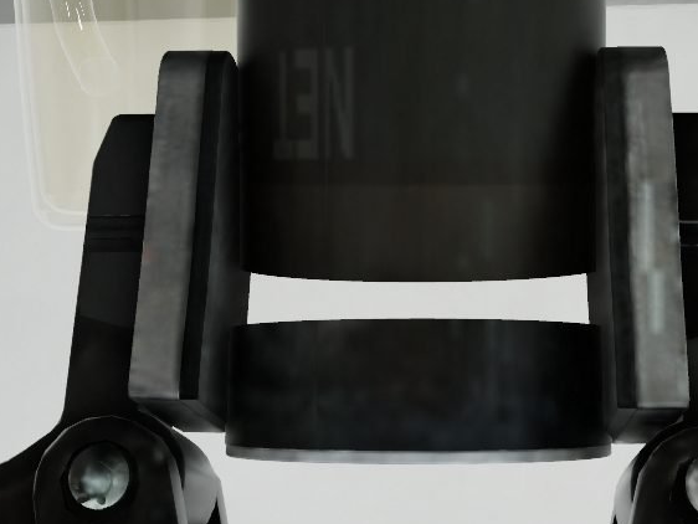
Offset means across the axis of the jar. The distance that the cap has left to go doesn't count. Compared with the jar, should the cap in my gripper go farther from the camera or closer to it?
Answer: It should go farther from the camera.

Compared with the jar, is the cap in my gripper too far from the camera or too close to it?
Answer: It's too close to the camera.

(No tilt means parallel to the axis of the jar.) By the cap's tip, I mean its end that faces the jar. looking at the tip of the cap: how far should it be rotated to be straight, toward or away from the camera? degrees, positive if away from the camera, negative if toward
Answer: -10°
